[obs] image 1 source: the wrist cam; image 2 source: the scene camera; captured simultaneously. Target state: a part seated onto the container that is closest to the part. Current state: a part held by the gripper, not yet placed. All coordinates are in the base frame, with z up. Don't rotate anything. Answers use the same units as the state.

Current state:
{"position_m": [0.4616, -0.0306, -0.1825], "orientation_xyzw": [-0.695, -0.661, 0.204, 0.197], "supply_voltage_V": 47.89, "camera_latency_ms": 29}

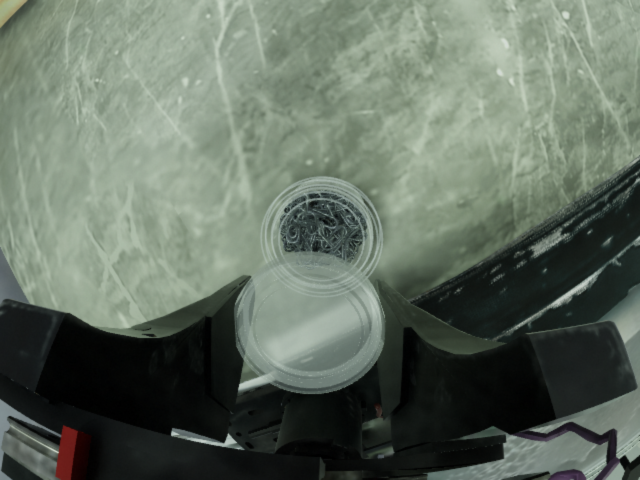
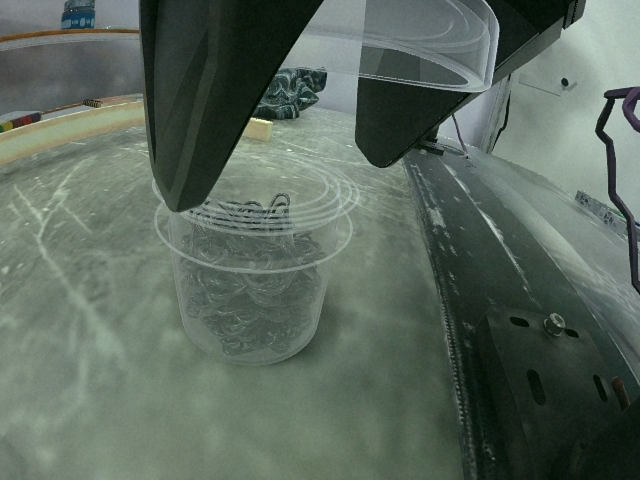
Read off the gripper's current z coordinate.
-0.1825
